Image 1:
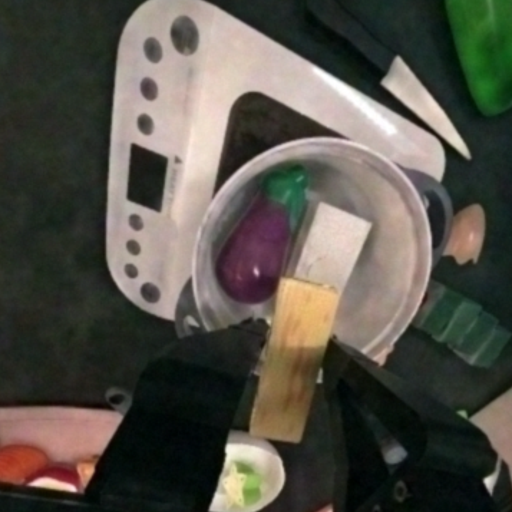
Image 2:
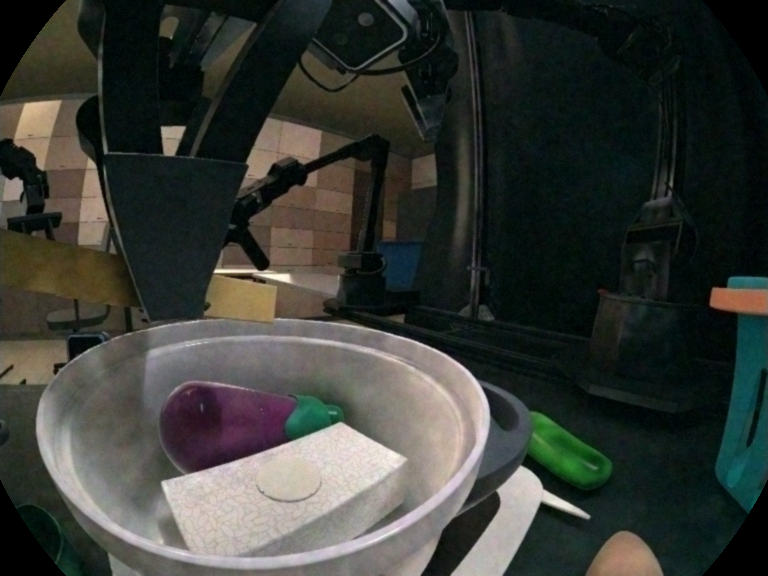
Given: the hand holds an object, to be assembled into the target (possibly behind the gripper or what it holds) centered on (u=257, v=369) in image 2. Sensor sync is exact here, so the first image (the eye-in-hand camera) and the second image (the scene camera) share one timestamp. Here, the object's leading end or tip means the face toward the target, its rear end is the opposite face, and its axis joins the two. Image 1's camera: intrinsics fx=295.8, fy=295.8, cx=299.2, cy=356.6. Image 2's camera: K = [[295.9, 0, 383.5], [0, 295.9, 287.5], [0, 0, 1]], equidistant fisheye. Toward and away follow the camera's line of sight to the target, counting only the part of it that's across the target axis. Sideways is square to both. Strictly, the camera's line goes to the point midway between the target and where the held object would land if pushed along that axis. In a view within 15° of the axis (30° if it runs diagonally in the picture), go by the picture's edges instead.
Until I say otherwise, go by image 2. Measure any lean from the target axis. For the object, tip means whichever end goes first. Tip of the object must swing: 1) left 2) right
2
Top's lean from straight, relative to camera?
10° away from the camera.
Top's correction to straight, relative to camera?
10° toward the camera.
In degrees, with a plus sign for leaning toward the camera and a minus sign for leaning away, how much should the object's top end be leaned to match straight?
+10°
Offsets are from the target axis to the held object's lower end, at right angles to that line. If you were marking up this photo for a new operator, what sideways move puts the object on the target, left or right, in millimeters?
Right, 34 mm
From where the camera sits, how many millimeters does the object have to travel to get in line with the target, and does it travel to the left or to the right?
34 mm, to the right
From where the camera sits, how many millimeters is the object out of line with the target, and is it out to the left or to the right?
34 mm, to the left
